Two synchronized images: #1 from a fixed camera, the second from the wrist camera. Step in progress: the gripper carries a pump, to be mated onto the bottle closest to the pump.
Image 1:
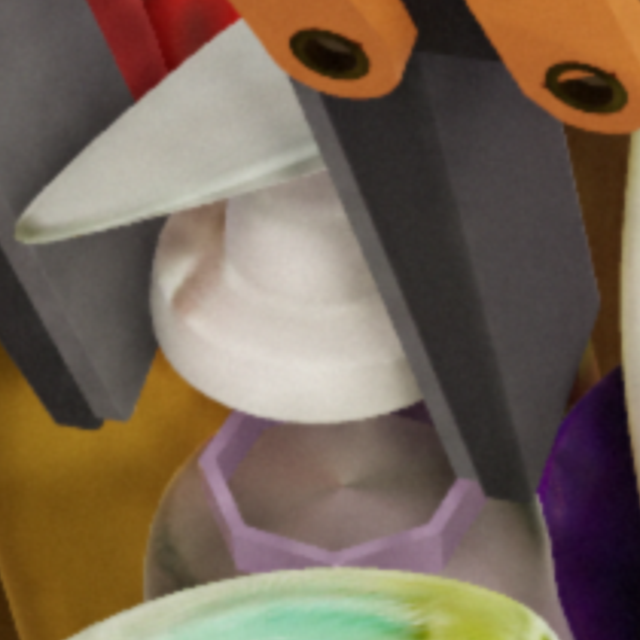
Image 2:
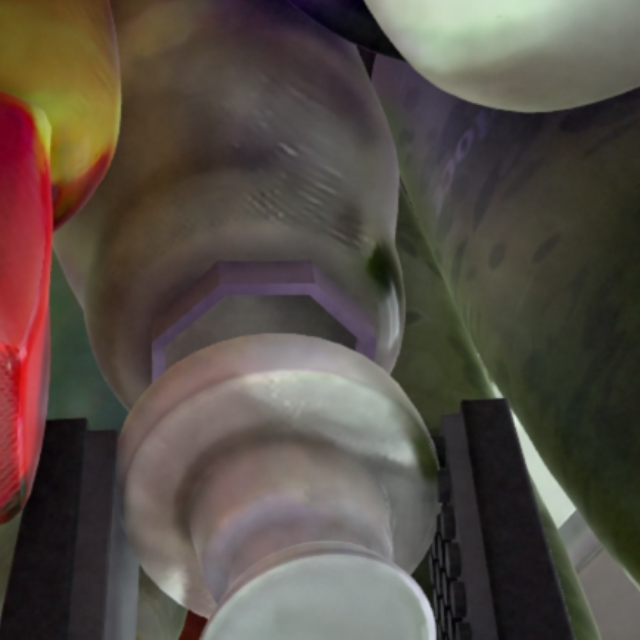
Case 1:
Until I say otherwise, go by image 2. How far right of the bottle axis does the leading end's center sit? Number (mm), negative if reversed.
-0.5
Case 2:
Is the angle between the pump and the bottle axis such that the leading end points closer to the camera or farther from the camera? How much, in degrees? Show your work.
Leading end at (270, 463)
20 mm back along its center line: (290, 598)
If it were straight, that would be at (290, 605)
The difference has a component of 7.0 px closer to the camera
At about 8.48 px/mm, that's 7.0 / 8.48 = 0.8 mm
Its rear end leans asin(0.8 / 20) = 2° that way, so its leading end points farther from the camera
Final answer: 2 degrees farther
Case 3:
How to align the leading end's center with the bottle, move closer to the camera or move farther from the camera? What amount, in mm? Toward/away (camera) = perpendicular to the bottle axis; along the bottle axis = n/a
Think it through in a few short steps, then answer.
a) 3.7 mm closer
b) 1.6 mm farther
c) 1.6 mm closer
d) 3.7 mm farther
Image 2: leading end at (270, 463), bottle at (264, 379)
Image 1: leading end at (327, 311), bottle at (342, 459)
Let g be the gap along the axis, d the offset away from image 2's camera, and s the offset to the right in image 2
s ≈ -0.5 mm
In image 2 it looks 8.4 mm out along the axis: 0.57 g + 0.82 d = 8.4
In image 1 it looks 13.1 mm out along the axis: 0.7 g - 0.66 d - 0.27 s = 13.1
Solving: g = 17.0 mm, d = -1.6 mm
Final answer: b
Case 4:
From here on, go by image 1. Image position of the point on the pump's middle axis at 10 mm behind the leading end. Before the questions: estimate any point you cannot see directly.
(319, 224)
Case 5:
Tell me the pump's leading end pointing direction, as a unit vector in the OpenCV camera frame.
[0.07, 0.67, 0.74]
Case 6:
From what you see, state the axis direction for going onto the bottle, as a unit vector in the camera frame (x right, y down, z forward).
[0.09, 0.64, 0.76]
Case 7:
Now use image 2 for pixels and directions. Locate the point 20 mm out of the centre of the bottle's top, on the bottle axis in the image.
(280, 494)
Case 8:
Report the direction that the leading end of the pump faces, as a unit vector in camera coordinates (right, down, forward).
[-0.08, -0.47, 0.88]
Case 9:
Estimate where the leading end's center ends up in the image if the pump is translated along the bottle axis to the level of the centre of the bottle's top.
(257, 368)
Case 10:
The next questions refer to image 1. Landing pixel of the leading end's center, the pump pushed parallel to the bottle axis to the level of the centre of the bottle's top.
(342, 446)
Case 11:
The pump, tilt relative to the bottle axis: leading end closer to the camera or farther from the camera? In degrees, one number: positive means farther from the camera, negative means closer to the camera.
-2
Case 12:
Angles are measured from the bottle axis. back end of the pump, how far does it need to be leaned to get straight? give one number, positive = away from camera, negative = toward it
-2°
